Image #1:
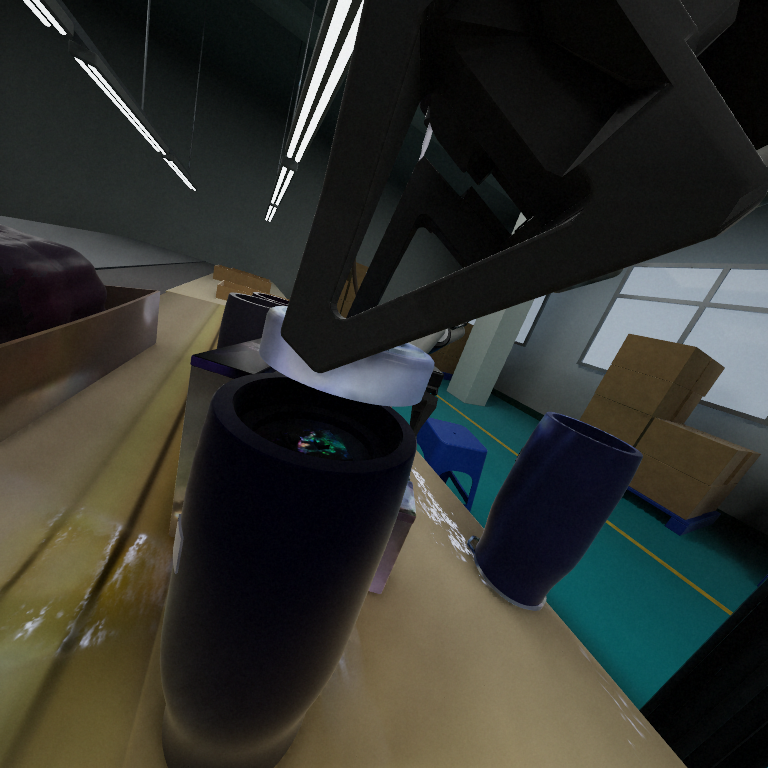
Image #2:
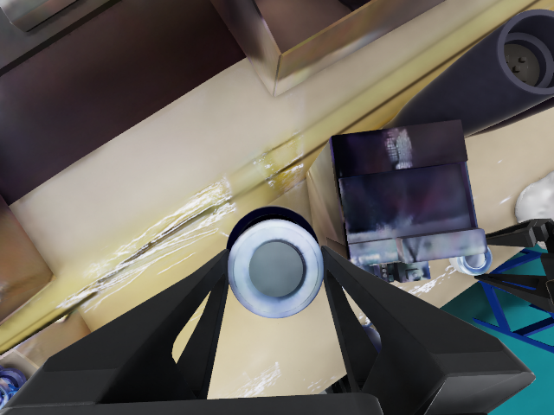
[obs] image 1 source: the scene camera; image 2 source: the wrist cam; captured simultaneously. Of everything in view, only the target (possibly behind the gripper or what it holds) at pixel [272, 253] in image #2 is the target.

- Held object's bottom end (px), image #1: (345, 369)
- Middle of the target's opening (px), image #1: (325, 410)
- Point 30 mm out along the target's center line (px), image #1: (347, 334)
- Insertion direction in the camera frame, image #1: [-0.31, 0.91, 0.27]
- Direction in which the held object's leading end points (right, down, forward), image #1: [-0.32, 0.91, 0.25]
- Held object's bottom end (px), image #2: (275, 262)
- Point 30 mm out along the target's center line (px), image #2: (271, 264)
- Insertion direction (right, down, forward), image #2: [0.00, 0.04, 1.00]
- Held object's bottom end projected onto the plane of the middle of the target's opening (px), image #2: (275, 256)
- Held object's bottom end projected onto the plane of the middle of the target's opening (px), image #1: (333, 410)

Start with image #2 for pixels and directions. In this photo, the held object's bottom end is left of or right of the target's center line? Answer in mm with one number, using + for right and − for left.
2.5

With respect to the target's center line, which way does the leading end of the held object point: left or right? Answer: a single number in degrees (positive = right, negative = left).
-1

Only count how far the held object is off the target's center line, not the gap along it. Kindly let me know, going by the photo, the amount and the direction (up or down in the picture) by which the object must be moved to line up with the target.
Up, 2.5 mm

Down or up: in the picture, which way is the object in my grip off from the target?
down

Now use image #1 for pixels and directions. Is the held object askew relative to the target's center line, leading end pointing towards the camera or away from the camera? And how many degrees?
Towards, 1 deg
